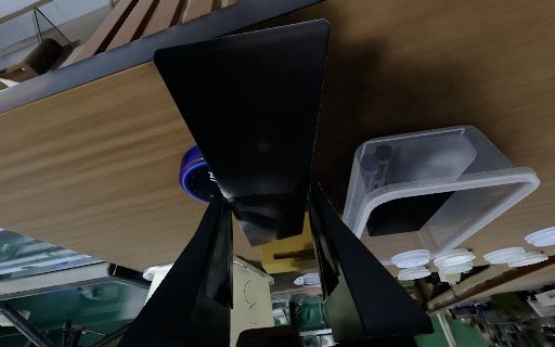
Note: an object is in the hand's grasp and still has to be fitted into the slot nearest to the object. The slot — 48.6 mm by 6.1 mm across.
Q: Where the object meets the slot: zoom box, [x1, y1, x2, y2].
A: [120, 70, 350, 300]
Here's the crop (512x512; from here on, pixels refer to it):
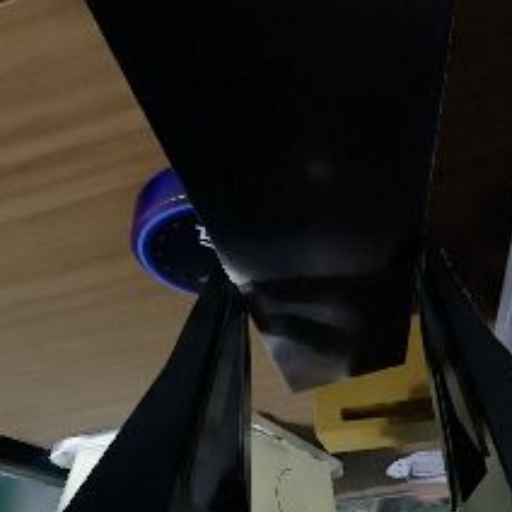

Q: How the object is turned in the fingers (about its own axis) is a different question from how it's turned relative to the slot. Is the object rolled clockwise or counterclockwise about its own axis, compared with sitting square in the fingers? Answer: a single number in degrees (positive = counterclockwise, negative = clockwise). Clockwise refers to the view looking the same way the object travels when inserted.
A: 9.8

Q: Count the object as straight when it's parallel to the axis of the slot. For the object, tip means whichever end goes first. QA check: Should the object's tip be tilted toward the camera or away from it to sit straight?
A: The tip should be tilted 5.2° toward the camera.

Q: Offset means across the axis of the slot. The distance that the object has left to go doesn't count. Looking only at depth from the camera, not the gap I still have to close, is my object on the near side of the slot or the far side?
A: It's on the far side.

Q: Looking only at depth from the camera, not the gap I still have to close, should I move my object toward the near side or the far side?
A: Toward the near side.

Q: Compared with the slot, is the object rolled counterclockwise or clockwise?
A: Counterclockwise

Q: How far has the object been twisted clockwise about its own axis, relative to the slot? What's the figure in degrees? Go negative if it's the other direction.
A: -9.7

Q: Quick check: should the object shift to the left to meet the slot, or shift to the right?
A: It should shift to the right.

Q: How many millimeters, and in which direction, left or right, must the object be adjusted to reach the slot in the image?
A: 15.2 mm, right
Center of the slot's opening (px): (397, 408)
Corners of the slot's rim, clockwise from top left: (340, 407), (452, 394), (455, 408), (341, 422)
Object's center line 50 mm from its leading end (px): (340, 328)
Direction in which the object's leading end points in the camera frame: [0.04, 0.52, 0.85]
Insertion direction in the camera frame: [0.14, 0.57, 0.81]

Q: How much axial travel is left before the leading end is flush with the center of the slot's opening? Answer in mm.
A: Unclear from this far: probably 21 to 47 mm. A closer look would settle it.
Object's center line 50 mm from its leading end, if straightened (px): (325, 318)
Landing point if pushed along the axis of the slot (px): (356, 395)
